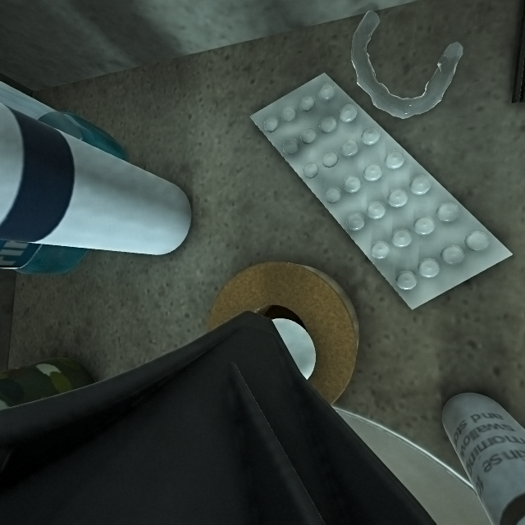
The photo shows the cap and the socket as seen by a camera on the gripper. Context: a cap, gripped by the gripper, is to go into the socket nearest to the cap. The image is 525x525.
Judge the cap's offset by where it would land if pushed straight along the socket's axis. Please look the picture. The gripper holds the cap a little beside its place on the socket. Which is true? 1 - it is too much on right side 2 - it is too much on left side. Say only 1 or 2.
1

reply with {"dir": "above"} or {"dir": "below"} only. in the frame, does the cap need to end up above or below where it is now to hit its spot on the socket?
{"dir": "above"}

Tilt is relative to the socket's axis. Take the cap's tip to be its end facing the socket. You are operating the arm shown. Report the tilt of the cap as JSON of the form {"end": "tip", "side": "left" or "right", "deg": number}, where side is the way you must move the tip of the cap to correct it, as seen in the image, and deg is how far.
{"end": "tip", "side": "left", "deg": 10}

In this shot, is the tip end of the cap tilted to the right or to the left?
It's tilted to the right.

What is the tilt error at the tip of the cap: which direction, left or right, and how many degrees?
Right, 10°
